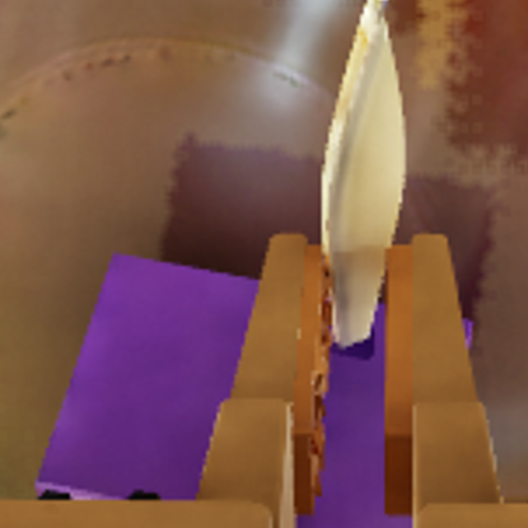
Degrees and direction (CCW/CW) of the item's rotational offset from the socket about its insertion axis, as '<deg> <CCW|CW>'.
37 CCW

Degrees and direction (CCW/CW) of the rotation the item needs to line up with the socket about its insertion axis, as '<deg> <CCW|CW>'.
37 CW

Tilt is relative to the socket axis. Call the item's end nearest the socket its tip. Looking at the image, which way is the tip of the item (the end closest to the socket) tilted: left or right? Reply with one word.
left

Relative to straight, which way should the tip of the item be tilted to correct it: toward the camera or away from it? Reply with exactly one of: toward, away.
away

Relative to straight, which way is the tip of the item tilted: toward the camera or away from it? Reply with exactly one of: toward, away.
toward

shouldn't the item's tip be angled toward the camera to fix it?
no

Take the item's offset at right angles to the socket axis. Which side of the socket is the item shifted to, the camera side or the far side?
The camera side, 8 mm.

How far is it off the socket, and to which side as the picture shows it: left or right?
1 mm to the right

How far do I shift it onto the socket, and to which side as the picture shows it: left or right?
1 mm to the left

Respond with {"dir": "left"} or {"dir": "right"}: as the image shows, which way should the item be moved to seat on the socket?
{"dir": "left"}

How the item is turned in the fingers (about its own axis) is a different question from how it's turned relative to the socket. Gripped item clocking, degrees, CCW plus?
+26°

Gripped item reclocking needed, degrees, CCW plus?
-26°
